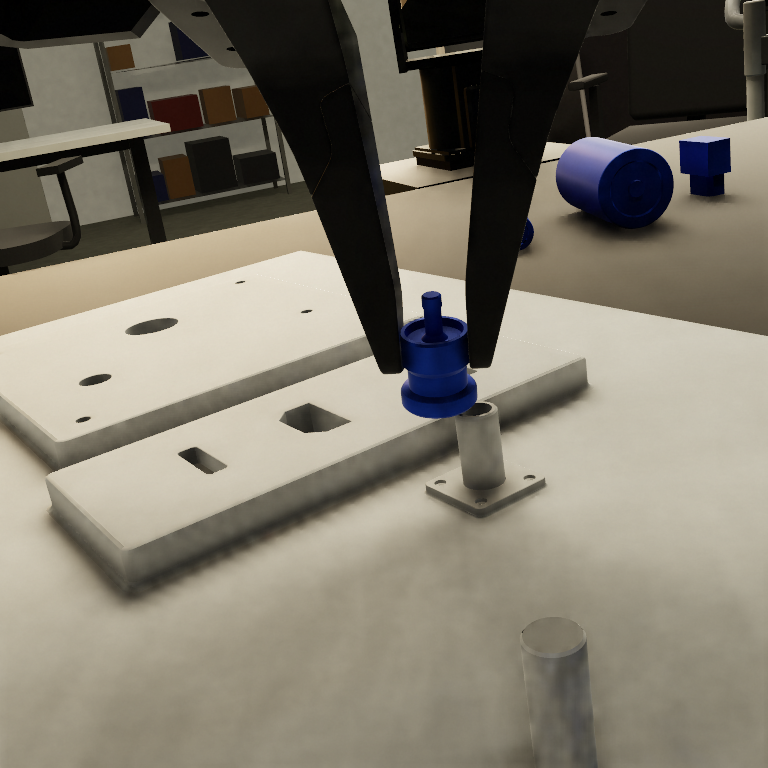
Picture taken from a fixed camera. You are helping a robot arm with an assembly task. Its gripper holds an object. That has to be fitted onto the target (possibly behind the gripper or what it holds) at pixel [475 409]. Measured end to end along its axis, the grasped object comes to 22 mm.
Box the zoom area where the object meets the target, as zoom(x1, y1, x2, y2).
zoom(330, 270, 570, 510)
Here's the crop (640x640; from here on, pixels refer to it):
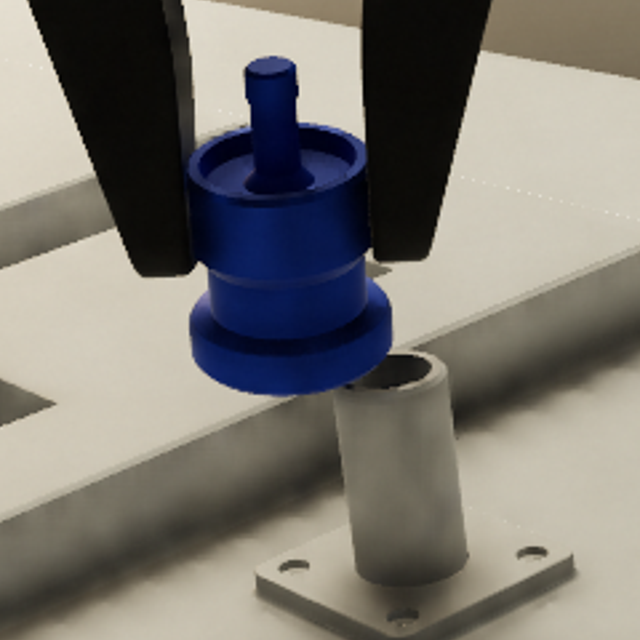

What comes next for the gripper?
Swing the object's back end 3 deg left and 8 deg away from the camera, pivoting on its bottom. Move the object 7 mm right and 2 mm toward the camera. Then slide it straight on.
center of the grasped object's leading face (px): (292, 348)
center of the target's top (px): (388, 371)
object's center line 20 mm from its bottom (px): (271, 93)
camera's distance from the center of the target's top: 18.4 cm
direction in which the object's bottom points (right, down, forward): [0.10, 0.88, 0.47]
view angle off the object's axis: 61 deg
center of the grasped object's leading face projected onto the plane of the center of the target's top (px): (296, 374)
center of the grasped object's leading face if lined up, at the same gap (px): (384, 344)
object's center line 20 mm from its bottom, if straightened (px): (255, 81)
